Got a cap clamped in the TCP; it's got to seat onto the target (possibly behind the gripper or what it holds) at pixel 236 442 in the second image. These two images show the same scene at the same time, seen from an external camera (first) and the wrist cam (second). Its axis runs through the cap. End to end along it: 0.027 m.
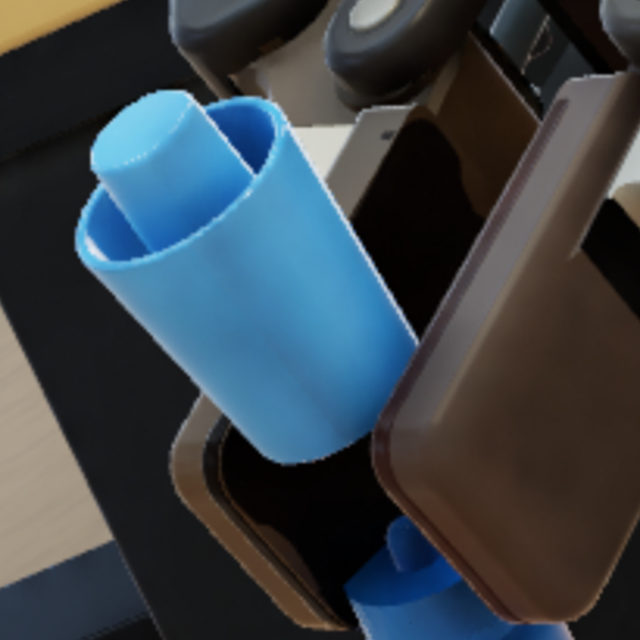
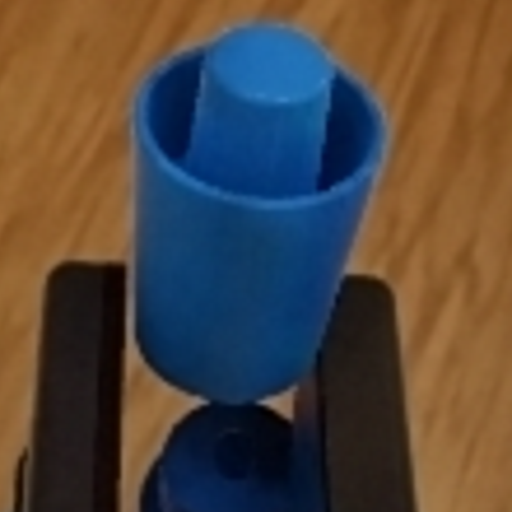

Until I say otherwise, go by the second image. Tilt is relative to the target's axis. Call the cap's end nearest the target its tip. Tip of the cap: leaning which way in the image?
Left
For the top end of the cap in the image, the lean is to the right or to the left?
right
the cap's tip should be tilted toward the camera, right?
no
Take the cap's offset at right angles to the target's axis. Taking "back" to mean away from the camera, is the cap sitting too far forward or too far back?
too far back
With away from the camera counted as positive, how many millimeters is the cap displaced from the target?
1.9 mm
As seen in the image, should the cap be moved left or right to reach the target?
Right
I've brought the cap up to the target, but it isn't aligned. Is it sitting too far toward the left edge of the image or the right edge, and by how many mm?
The left edge, 1.6 mm
